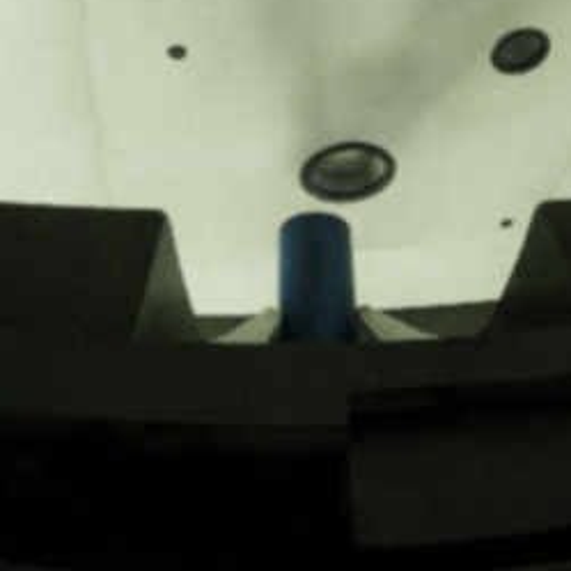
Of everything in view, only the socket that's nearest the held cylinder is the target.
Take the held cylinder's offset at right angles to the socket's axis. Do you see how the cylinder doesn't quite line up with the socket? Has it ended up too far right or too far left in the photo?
It's ended up too far left.
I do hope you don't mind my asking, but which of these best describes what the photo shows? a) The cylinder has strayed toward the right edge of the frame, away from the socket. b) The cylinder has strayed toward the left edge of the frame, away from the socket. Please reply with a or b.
b
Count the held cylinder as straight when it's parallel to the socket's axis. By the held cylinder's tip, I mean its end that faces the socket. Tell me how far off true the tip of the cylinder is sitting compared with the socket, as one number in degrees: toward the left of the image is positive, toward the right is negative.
-4°
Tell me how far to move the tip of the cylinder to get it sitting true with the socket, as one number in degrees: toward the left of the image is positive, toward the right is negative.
4°
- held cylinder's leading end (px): (314, 231)
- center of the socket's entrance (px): (348, 174)
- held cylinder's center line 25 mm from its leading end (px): (317, 331)
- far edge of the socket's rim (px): (350, 196)
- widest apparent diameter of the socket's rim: 74 px
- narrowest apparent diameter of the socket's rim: 46 px
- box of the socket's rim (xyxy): [310, 149, 384, 196]
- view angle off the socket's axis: 52°
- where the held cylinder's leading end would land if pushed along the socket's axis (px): (309, 183)
